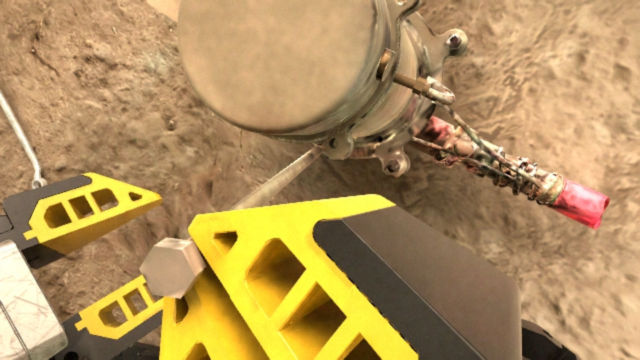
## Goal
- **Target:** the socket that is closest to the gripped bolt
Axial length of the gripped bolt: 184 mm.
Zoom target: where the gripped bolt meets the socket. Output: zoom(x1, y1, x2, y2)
zoom(280, 100, 380, 200)
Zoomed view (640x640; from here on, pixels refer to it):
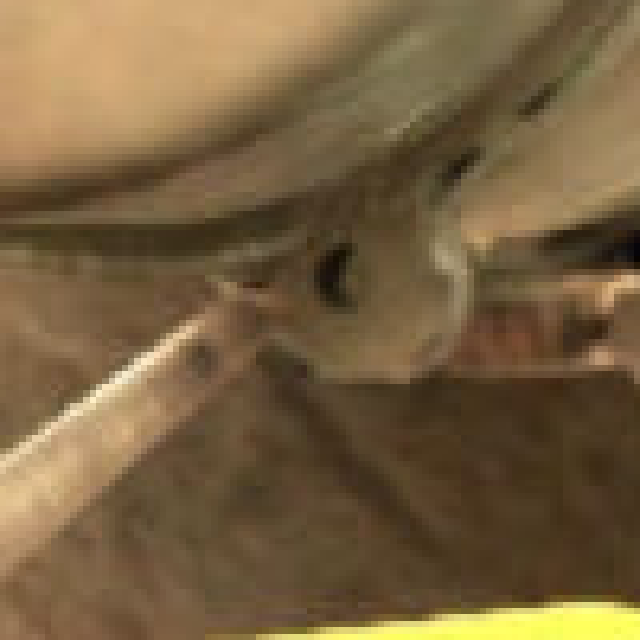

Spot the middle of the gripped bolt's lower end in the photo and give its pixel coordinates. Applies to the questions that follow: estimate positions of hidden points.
x=259, y=310

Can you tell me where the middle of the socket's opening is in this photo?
x=347, y=279

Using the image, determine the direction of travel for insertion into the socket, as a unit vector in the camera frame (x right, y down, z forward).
[0.27, -0.10, 0.96]

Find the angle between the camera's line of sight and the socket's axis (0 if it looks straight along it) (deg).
14.2°

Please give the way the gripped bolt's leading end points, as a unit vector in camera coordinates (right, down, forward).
[0.15, -0.19, 0.97]

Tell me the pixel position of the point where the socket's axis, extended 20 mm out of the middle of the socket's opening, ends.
x=287, y=285

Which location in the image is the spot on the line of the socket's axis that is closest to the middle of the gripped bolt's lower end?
x=336, y=280

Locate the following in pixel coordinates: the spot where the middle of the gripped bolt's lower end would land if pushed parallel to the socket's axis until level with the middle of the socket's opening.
x=270, y=308

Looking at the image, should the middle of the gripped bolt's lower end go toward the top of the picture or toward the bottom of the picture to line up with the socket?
up

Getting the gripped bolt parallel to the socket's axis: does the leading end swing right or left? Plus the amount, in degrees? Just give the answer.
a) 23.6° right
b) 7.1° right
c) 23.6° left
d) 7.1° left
b

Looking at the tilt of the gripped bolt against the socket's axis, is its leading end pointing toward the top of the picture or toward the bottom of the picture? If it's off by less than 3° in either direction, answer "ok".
up

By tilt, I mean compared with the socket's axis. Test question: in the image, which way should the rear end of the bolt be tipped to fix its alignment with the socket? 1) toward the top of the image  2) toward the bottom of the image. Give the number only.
1
